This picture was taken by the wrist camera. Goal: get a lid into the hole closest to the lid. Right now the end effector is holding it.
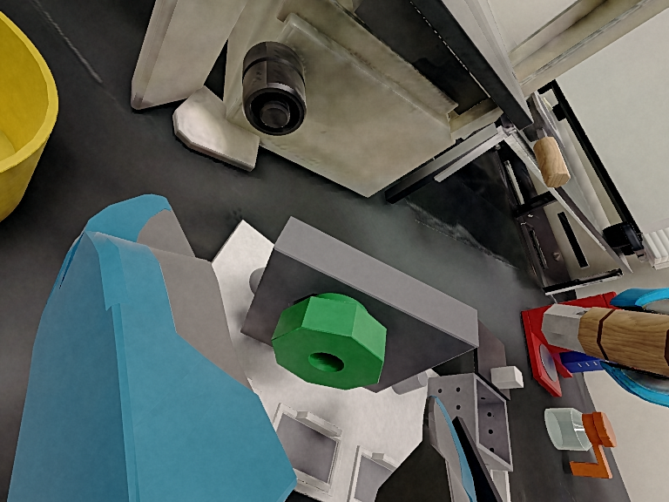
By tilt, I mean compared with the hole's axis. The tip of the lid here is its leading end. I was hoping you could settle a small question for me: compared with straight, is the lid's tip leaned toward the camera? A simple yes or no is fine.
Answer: No
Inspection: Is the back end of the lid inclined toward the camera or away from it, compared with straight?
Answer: The back end is inclined 5° toward the camera.
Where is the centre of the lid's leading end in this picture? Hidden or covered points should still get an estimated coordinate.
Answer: (337, 313)
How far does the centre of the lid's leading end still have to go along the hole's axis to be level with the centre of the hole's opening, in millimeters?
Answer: 4 mm
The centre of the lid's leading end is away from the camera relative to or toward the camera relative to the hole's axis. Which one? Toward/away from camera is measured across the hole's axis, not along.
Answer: toward
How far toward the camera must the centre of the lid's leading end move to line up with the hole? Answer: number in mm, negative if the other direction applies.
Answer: -18
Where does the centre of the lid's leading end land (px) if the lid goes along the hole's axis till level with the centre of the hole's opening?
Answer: (339, 305)
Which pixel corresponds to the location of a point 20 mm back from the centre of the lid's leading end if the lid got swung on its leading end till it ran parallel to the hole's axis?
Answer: (323, 356)
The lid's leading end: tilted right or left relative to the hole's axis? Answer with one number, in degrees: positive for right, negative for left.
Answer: -4
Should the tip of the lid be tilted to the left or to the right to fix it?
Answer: The tip should be tilted to the right.
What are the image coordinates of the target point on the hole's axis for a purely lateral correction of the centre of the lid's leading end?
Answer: (331, 332)
